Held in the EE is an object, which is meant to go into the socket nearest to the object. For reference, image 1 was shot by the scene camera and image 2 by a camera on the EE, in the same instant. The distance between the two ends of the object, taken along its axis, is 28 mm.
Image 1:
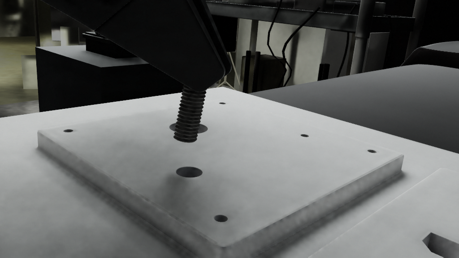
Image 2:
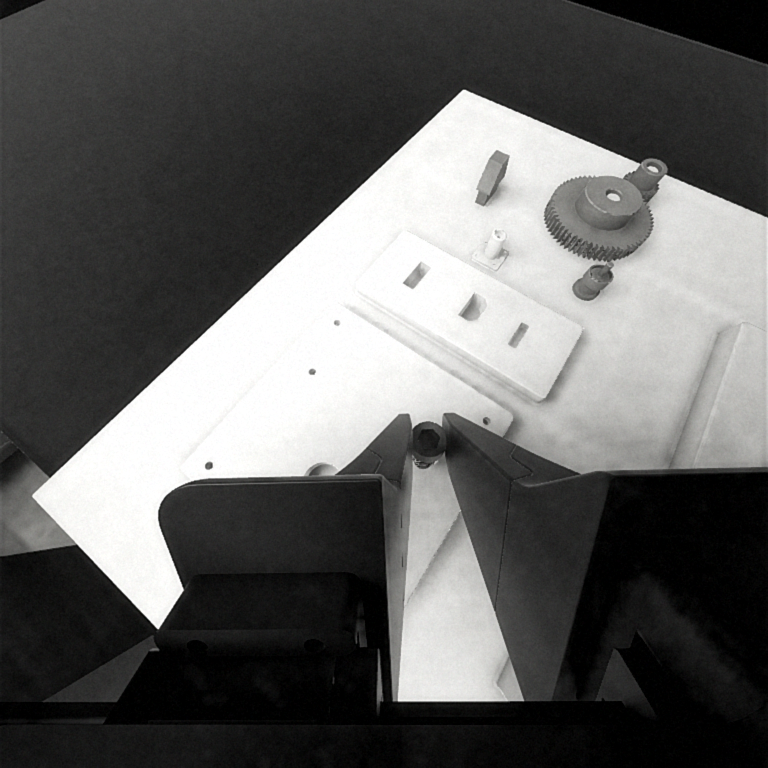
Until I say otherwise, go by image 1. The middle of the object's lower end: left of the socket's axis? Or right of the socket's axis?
Left

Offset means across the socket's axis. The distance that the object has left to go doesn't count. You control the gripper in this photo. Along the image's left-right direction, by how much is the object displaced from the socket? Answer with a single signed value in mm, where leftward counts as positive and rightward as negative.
+2.0 mm

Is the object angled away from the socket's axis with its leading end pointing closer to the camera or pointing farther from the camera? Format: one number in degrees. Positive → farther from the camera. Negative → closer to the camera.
-1

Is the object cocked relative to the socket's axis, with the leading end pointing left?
Yes

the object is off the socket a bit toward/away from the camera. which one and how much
away, 5.3 mm
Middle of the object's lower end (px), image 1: (185, 139)
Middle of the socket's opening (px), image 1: (189, 171)
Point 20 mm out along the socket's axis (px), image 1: (192, 115)
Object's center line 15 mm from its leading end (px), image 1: (193, 97)
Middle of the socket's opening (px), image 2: (429, 454)
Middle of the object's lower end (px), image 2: (422, 459)
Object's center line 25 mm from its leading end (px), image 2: (427, 441)
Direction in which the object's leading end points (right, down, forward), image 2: [0.04, 0.47, 0.88]
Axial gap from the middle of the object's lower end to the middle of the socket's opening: 10.0 mm
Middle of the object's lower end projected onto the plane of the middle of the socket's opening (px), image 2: (419, 461)
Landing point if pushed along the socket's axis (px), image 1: (183, 165)

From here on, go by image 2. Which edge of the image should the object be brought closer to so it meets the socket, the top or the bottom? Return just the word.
top
